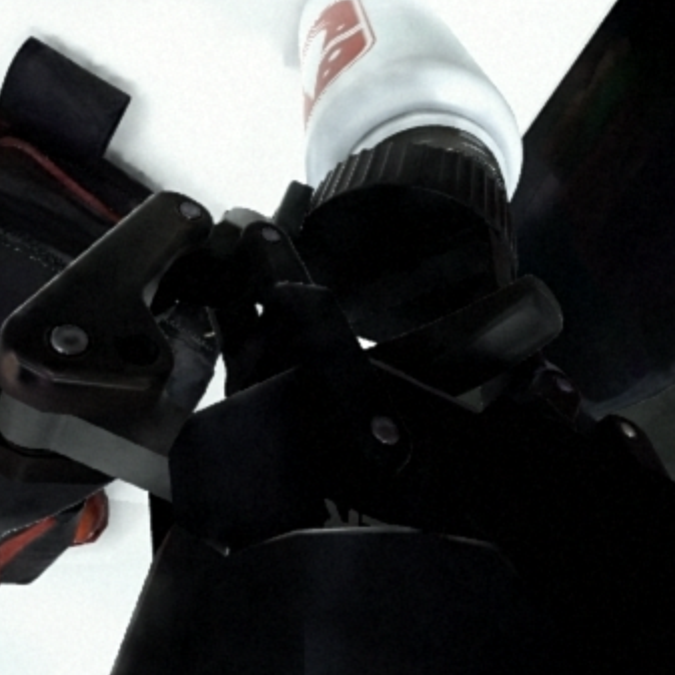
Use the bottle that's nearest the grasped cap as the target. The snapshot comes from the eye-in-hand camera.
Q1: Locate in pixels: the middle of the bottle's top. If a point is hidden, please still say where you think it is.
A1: x=431, y=219
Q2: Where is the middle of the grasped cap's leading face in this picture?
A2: x=408, y=231
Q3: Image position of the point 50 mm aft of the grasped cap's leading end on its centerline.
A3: x=387, y=345
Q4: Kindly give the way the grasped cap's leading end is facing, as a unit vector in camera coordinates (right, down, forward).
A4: [0.19, -0.68, 0.71]
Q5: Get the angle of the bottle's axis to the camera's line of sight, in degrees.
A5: 36 degrees
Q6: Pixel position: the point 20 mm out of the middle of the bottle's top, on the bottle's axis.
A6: x=442, y=251
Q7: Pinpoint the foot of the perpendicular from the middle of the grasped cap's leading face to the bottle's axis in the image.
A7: x=439, y=244
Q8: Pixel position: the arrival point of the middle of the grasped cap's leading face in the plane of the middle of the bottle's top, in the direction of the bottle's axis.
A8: x=401, y=206
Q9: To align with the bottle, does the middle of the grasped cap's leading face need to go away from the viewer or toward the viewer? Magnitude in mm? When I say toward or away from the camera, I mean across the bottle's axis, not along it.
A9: Away, 9.4 mm
